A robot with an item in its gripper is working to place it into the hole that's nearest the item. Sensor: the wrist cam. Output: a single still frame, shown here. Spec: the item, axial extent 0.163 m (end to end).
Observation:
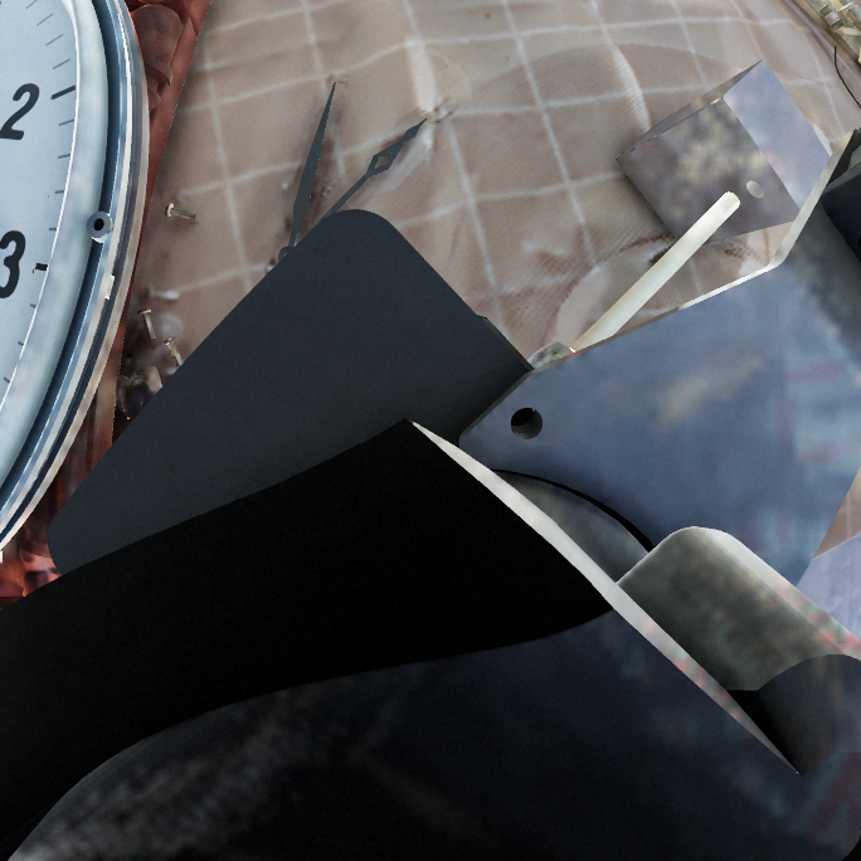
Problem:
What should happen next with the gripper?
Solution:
Shift the item 3.6 mm to the right. Then slide it straight in.
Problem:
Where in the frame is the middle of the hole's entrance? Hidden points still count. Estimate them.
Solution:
[755, 189]
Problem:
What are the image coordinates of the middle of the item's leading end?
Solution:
[732, 199]
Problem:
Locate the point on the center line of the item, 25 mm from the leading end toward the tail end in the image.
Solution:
[692, 244]
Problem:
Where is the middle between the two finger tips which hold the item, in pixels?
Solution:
[454, 471]
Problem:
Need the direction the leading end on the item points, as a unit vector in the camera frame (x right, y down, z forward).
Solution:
[0.70, -0.68, 0.21]
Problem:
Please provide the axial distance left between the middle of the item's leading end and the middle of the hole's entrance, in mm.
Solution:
10.8 mm
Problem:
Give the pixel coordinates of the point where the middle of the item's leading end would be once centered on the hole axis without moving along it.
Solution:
[739, 206]
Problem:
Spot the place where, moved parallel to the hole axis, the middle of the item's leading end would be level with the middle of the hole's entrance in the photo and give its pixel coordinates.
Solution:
[747, 182]
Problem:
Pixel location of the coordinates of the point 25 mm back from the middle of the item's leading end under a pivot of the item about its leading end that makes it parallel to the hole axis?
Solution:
[691, 243]
